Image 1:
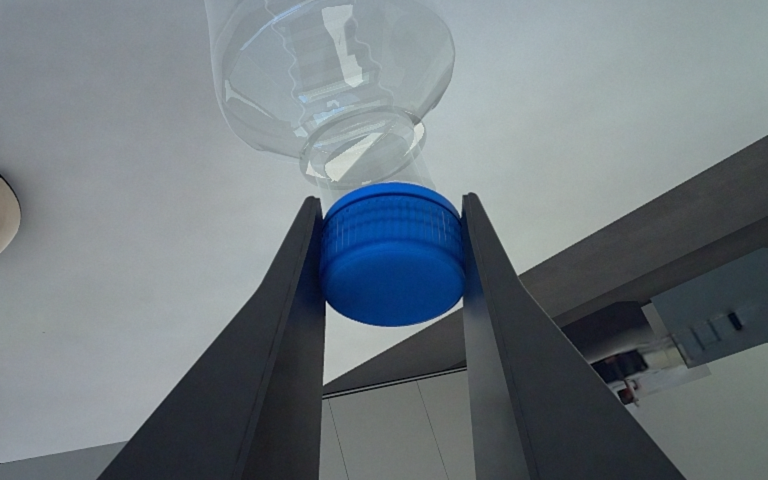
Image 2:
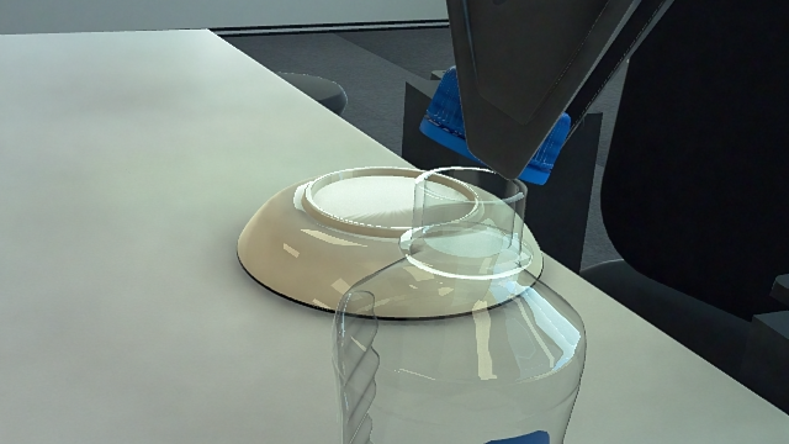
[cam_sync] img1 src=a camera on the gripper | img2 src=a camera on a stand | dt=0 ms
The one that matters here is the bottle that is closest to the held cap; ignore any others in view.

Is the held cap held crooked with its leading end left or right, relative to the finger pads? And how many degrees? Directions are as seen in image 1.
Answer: left, 2 deg
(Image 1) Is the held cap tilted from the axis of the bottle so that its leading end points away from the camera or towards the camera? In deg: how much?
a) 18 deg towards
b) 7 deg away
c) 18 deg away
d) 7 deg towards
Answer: c
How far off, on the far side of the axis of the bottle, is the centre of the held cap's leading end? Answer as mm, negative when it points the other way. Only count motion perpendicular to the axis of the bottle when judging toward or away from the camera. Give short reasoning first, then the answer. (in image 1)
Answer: Image 1: leading end at (391, 232), bottle at (383, 208)
Image 2: leading end at (481, 155), bottle at (471, 184)
Let g be the gap along the axis, d the offset away from image 1's camera, and s the offset to the right in image 1
s ≈ 0.1 mm
In image 1 it looks 5.7 mm out along the axis: 0.9 g + 0.44 d = 5.7
In image 2 it looks 1.8 mm across the axis (right is positive): -0.99 d - 0.13 s = 1.8
Solving: g = 7.2 mm, d = -1.8 mm
So: -1.8
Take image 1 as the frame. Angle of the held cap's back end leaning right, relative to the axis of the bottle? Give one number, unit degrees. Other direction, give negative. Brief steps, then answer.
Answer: Leading end at (391, 232)
10 mm back along its center line: (393, 267)
If it were straight, that would be at (405, 271)
The difference has a component of 10.1 px left
At about 4.57 px/mm, that's 10.1 / 4.57 = 2.2 mm
Its back end leans asin(2.2 / 10) = 13° that way, so its leading end points right
So: -13
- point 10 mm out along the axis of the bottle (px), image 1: (395, 245)
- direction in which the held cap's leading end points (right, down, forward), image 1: [-0.02, -0.77, 0.64]
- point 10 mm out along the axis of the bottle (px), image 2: (474, 143)
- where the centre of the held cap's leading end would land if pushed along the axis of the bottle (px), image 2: (478, 185)
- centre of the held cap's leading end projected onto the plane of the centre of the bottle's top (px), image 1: (382, 205)
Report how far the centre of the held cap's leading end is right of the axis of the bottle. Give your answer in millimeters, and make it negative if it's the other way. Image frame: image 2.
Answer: 1.8
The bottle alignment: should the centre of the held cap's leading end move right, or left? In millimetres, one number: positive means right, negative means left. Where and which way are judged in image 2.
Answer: -1.8
